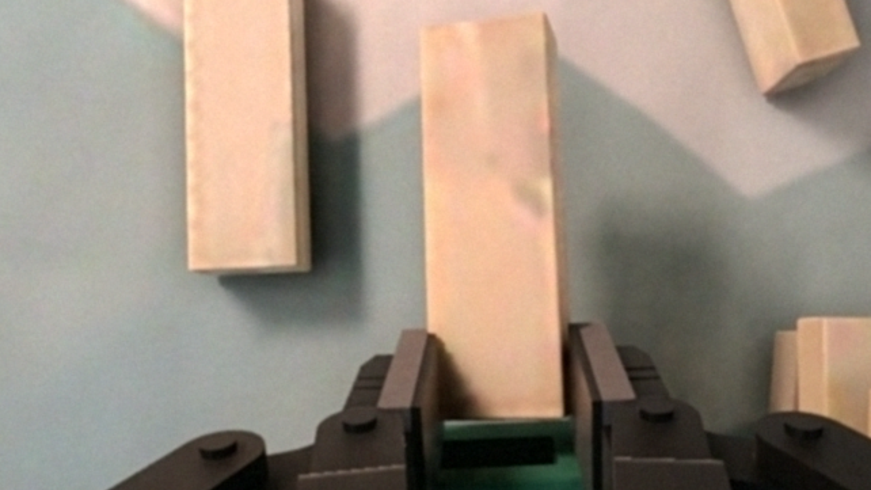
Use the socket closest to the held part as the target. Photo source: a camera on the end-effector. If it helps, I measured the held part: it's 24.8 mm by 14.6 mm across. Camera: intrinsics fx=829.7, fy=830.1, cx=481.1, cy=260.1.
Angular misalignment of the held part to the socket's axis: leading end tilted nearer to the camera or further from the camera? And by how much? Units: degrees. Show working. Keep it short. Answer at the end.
If it were straight, the held part would be seen about 72° from end-on
It's seen about 87° from end-on
Its back end leans 87 - 72 = 15° further from the camera, so its leading end points nearer to the camera
Answer: 15° nearer
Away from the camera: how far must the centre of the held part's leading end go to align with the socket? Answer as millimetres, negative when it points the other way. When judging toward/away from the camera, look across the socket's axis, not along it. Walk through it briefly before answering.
Leading end at [504, 417], socket at [486, 452]
Gap along the axis ≈ 6.3 mm
Pushed straight in, it lands at [505, 450]
Its miss has a component of 0.8 px further from the camera
Scale that way ≈ 1.86 px/mm
Offset = 0.8 / 1.86 = 0.4 mm
Answer: -0.4
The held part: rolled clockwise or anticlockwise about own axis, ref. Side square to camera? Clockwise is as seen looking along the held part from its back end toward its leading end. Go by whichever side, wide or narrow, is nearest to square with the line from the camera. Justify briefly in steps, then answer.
Across its leading end, its midline runs from [440, 419] to [570, 416]
Square to the camera, that would run from [438, 420] to [571, 415]
So it's rolled about 12° clockwise
Answer: Clockwise
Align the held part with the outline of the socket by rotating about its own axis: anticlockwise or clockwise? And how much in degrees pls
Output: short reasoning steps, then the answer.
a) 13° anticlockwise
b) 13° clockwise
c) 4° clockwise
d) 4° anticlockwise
Across its leading end, its midline runs from [440, 419] to [570, 416]
Matched to the socket, that would run from [438, 420] to [571, 415]
So it's rolled about 13° clockwise
Answer: a
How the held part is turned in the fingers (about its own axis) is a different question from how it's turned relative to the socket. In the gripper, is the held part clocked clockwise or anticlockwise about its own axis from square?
Clockwise
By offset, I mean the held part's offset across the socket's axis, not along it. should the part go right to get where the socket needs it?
no
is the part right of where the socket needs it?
yes
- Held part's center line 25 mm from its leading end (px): [499, 284]
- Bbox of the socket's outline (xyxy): [414, 435, 559, 470]
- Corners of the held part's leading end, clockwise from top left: [429, 422], [451, 416], [575, 414], [565, 419]
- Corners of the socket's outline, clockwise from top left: [421, 441], [552, 435], [559, 464], [414, 470]
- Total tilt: 14°
